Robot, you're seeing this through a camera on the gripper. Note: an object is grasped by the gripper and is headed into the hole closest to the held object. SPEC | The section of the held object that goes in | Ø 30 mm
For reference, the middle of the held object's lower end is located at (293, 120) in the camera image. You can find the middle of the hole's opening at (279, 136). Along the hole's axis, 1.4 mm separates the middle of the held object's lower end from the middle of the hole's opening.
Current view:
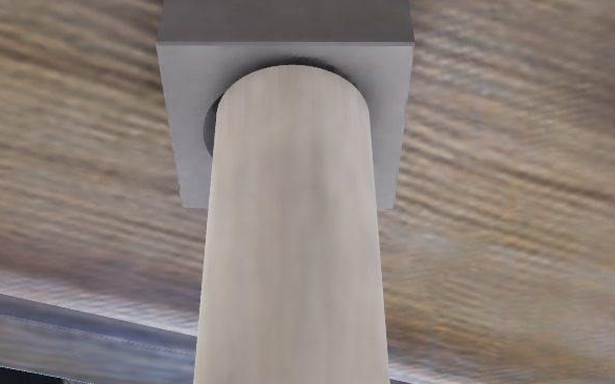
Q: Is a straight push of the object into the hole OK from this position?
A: Not yet. Swing the object's tail end 5° closer to the camera, pivoting on its leading end. Shift the object 2.6 mm left and 5.7 mm farther from the camera. Then push it straight in.
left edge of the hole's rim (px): (203, 134)
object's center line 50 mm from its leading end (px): (290, 353)
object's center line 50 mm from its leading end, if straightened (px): (289, 340)
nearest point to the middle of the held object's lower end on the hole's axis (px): (279, 140)
